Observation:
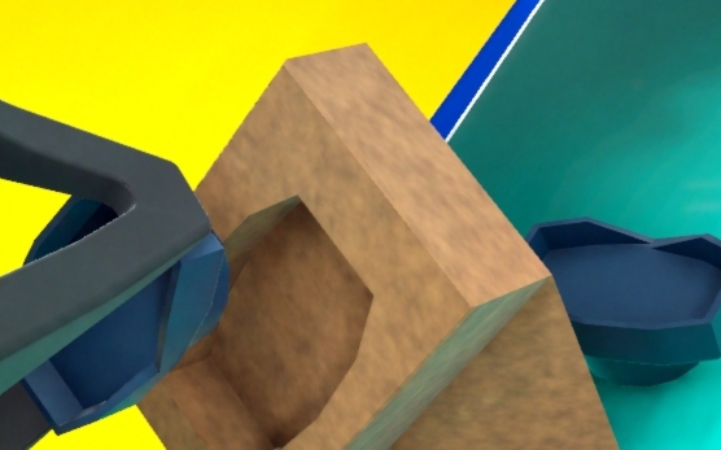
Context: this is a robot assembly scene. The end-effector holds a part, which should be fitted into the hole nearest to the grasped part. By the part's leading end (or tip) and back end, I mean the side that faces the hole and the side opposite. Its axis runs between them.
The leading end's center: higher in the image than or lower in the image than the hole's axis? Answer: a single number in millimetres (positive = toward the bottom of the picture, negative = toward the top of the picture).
-15

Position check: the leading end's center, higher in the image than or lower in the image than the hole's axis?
higher

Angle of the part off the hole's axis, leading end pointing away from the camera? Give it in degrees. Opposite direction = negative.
0

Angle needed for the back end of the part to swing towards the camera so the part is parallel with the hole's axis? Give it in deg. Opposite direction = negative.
0

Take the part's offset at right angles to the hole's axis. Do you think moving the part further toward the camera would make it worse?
No
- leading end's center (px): [182, 274]
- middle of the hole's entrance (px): [259, 339]
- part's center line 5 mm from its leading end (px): [162, 281]
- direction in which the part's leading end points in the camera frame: [0.63, -0.22, 0.75]

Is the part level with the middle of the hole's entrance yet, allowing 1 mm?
no
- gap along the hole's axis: 7 mm
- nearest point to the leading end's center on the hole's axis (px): [232, 349]
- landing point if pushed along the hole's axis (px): [209, 265]
